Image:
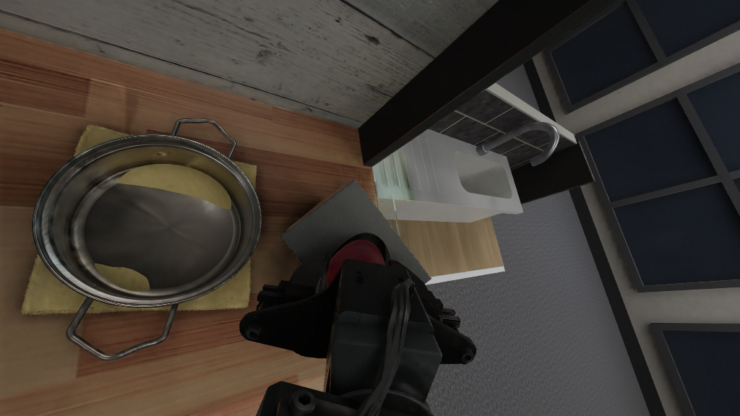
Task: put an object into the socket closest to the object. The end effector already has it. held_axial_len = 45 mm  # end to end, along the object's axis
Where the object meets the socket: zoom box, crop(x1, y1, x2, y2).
crop(270, 180, 420, 330)
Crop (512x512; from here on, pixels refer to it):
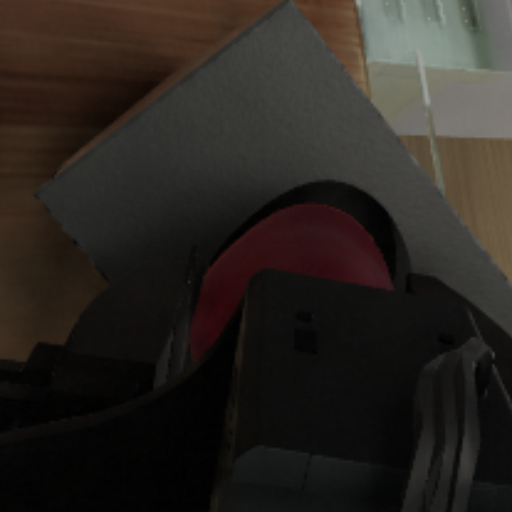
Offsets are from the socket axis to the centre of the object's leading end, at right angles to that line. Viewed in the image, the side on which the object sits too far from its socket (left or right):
Left
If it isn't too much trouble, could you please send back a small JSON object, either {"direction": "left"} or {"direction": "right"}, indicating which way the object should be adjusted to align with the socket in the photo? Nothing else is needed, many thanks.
{"direction": "right"}
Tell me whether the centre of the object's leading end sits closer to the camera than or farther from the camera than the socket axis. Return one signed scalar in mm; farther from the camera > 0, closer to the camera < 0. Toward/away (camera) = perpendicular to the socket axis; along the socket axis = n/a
2.5
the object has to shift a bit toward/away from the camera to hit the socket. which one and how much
toward, 2.5 mm
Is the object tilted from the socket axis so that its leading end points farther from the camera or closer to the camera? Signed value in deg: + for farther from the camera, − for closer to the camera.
1
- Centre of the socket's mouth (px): (314, 288)
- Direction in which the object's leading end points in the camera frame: [-0.08, -0.09, 0.99]
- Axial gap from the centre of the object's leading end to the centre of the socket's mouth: 2.2 mm
